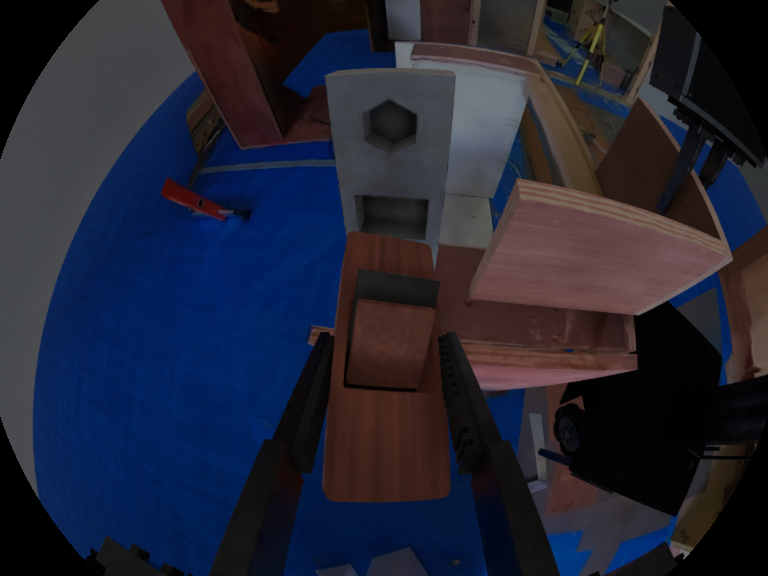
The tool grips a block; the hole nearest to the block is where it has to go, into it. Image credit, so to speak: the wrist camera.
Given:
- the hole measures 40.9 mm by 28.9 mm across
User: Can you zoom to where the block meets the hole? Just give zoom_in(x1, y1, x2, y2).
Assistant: zoom_in(150, 110, 590, 550)
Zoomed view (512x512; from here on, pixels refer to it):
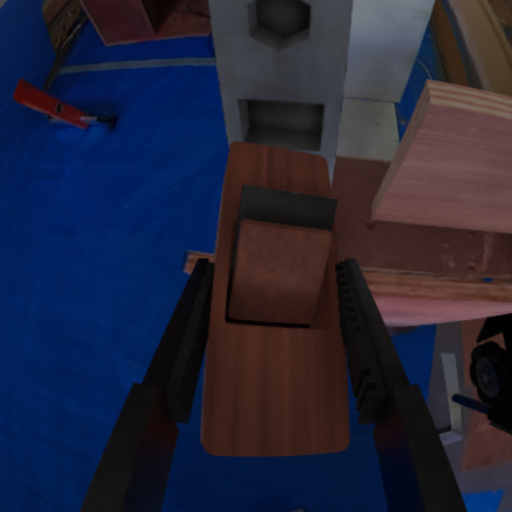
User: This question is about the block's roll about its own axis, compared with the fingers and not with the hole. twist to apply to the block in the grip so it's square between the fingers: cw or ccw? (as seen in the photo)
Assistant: ccw
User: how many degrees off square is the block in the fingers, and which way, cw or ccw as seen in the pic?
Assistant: 14° cw
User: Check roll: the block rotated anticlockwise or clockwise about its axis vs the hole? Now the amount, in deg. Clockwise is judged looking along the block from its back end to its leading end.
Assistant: 15° clockwise
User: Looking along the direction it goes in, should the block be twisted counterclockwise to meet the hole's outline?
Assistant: Yes.
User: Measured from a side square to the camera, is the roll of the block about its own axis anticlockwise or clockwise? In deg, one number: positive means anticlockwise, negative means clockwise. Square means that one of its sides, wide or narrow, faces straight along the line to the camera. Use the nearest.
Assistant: -13
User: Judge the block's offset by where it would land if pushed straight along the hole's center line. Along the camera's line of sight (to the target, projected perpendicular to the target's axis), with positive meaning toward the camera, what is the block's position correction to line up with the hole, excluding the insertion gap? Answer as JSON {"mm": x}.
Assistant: {"mm": 3.0}
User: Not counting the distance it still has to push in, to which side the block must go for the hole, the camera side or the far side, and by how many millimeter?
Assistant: To the camera side, 3.0 mm.
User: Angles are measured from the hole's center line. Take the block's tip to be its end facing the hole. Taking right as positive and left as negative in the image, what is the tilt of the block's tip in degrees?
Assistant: -9°
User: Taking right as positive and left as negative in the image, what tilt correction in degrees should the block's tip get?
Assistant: 9°
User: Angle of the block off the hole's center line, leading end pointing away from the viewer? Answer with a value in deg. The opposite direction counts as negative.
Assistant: -3
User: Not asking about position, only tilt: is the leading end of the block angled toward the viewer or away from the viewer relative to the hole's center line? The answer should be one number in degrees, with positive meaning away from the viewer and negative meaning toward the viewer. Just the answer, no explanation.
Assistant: -3
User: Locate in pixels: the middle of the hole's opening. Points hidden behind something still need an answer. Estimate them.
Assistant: (280, 125)
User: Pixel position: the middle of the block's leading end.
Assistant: (272, 170)
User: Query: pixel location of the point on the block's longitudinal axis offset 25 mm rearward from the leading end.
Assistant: (271, 218)
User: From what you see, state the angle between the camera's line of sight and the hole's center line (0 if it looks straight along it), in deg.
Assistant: 37
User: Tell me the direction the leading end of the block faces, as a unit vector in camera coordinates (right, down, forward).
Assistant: [0.01, -0.82, 0.58]
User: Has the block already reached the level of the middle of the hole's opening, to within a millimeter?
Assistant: No
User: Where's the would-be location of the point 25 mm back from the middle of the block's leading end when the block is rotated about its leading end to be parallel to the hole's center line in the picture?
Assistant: (261, 215)
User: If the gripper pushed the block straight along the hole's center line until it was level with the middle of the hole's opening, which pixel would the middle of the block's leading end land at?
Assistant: (281, 130)
